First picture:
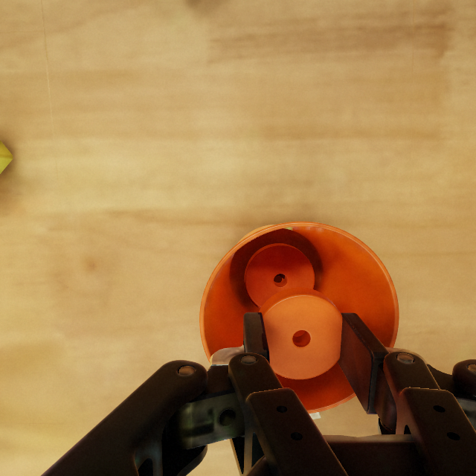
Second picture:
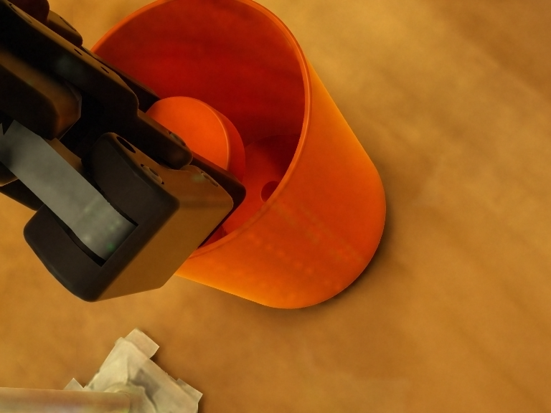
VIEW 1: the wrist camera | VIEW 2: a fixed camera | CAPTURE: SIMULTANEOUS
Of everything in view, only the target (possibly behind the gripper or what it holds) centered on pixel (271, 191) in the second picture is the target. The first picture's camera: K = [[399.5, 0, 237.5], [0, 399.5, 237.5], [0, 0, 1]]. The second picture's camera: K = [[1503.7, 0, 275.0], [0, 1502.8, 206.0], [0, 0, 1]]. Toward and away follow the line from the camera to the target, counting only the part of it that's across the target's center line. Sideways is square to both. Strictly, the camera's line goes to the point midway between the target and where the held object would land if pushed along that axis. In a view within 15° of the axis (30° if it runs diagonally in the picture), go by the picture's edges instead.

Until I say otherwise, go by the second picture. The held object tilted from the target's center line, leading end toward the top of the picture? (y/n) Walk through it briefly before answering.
Leading end at (186, 171)
10 mm back along its center line: (167, 161)
If it were straight, that would be at (169, 159)
The difference has a component of 2.4 px toward the bottom of the picture
At about 3.76 px/mm, that's 2.4 / 3.76 = 0.6 mm
Its tail end leans asin(0.6 / 10) = 3° that way, so its leading end points toward the top of the picture
=> Yes
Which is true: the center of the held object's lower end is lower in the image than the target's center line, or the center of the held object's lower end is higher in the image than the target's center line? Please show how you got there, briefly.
Leading end at (186, 171), target at (271, 191)
Gap along the axis ≈ 43.4 mm
Pushed straight on, it lands at (252, 220)
Its miss has a component of 34.7 px toward the bottom of the picture
Scale that way ≈ 3.37 px/mm
Offset = 34.7 / 3.37 = 10.3 mm
=> Lower
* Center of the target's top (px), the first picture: (280, 280)
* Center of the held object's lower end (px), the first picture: (297, 328)
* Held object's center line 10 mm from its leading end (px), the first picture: (301, 338)
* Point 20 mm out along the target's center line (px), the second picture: (243, 169)
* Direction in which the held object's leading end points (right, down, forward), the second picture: [0.43, 0.26, 0.86]
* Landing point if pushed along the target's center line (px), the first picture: (284, 298)
